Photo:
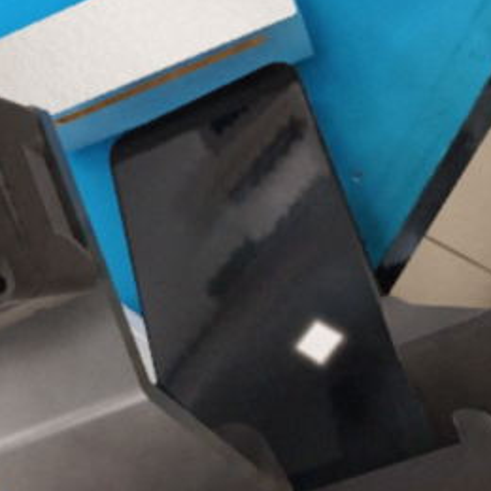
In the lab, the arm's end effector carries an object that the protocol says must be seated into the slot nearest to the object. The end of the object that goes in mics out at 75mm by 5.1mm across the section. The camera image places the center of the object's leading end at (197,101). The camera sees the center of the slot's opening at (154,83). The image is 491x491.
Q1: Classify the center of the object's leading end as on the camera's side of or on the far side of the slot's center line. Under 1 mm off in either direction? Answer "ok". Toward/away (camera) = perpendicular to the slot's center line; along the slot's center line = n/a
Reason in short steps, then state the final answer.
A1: Leading end at (197,101), slot at (154,83)
Gap along the axis ≈ 8.7 mm
Pushed straight in, it lands at (190,78)
Its miss has a component of 6.1 px away from the camera
Scale that way ≈ 0.92 px/mm
Offset = 6.1 / 0.92 = 6.6 mm
=> far side

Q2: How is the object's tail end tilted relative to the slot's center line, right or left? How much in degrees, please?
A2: left, 3 deg

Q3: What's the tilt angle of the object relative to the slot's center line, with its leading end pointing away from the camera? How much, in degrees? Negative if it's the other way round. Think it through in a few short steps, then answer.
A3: If it were straight, the object would be seen about 74° from end-on
It's seen about 53° from end-on
Its tail end leans 74 - 53 = 21° towards the camera, so its leading end points away from the camera
=> 21

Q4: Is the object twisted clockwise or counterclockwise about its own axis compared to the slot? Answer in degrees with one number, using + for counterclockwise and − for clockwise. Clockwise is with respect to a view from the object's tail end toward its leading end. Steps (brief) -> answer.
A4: Across its leading end, its midline runs from (123,136) to (276,63)
Matched to the slot, that would run from (121,134) to (277,65)
So it's rolled about 2° counterclockwise
=> 2
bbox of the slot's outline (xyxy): [55, 38, 258, 123]
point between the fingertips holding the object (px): (276,358)
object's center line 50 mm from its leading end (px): (232,222)
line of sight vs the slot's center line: 72 deg
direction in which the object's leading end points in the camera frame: [-0.26, -0.88, 0.39]
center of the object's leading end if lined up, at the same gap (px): (162,106)
